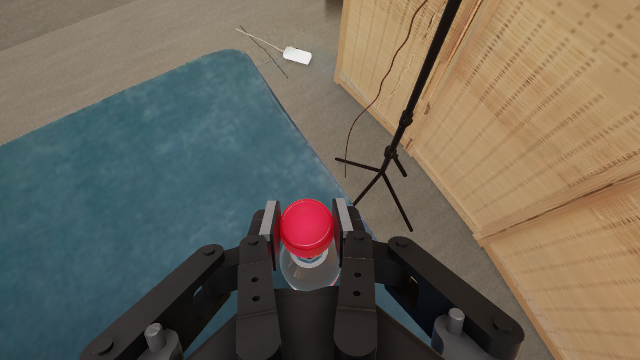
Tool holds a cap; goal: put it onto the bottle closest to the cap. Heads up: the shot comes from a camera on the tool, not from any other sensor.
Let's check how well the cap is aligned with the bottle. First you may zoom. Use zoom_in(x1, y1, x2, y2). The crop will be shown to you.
zoom_in(270, 210, 370, 310)
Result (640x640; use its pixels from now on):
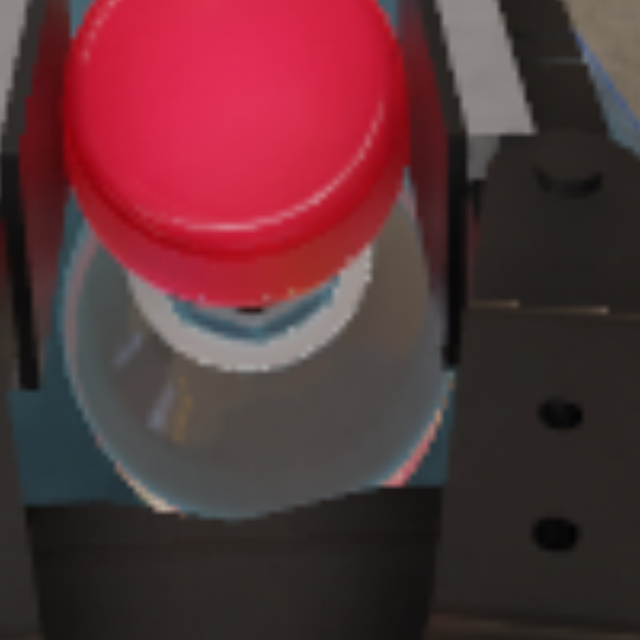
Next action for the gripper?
Move the cap 1.4 mm to the left and 3.5 mm toward the top of the picture. Then push it straight on.
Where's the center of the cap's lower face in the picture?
[238, 135]
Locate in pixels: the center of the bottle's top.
[244, 215]
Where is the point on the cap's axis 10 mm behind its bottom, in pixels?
[235, 105]
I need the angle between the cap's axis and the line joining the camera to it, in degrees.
15°
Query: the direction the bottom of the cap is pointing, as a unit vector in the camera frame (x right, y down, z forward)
[-0.02, 0.42, 0.91]
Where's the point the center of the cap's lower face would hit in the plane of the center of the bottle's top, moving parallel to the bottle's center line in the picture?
[255, 245]
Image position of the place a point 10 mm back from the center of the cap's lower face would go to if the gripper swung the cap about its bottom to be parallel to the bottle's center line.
[233, 108]
